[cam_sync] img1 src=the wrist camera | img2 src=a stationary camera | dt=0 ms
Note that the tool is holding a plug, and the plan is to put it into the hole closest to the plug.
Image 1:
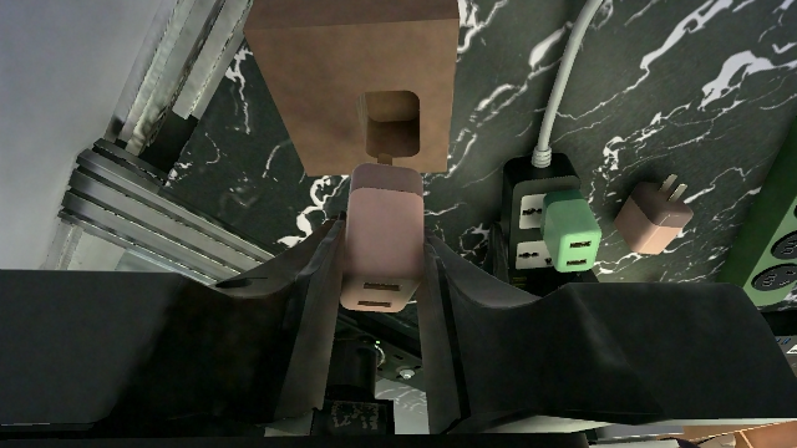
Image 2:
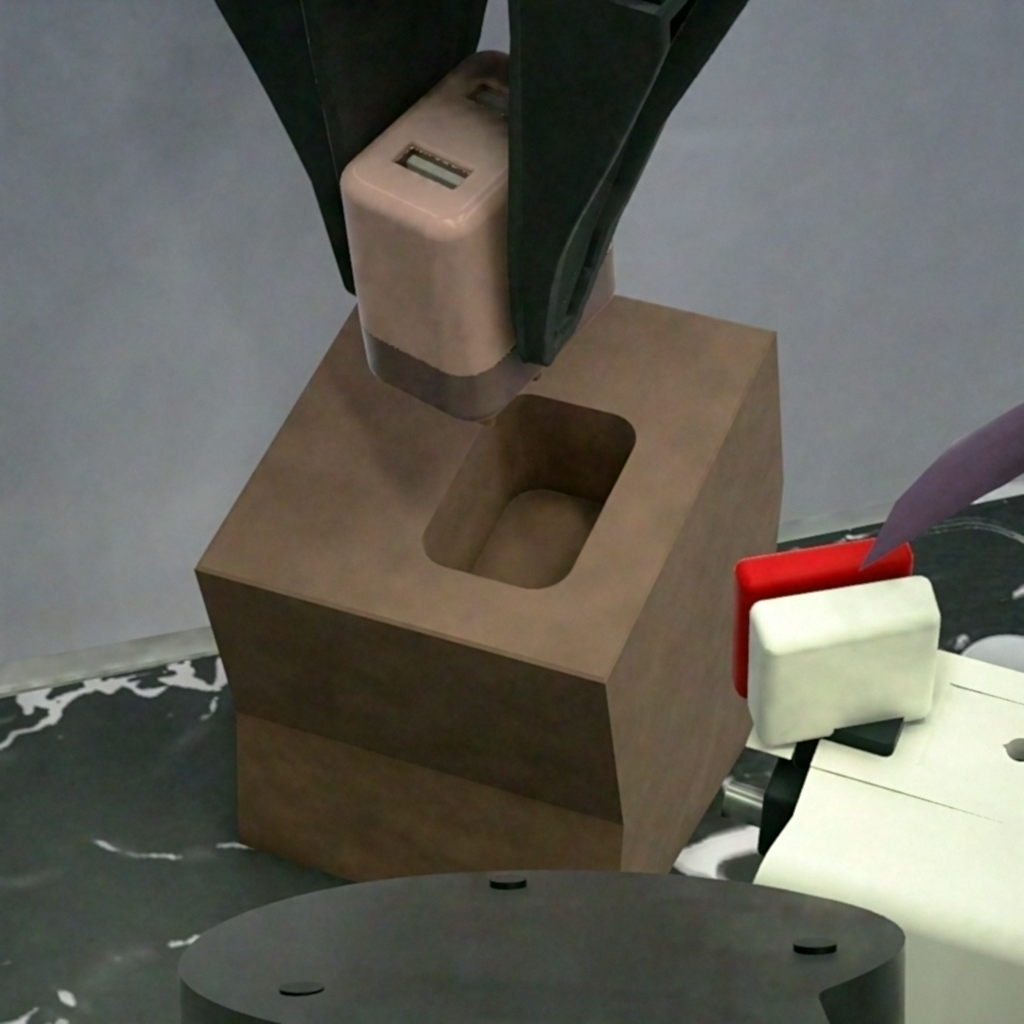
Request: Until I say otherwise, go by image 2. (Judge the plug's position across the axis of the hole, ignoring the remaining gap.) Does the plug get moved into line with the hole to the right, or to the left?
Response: right
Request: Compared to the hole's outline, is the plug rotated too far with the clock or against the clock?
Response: with
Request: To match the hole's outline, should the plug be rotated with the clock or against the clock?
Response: against
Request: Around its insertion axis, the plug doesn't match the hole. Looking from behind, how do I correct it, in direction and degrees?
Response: Counter-clockwise by 15°
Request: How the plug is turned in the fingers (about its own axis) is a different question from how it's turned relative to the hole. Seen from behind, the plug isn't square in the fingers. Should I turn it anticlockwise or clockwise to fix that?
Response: anticlockwise
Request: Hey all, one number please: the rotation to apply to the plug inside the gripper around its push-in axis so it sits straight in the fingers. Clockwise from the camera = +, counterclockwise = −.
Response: -9°
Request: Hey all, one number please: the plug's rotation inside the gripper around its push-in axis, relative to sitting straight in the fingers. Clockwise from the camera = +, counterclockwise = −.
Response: 9°
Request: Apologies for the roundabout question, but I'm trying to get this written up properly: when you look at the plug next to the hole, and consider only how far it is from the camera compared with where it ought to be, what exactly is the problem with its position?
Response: It's too far from the camera
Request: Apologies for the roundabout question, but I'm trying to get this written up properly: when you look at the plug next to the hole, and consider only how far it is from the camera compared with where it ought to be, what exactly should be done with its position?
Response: Move it closer to the camera
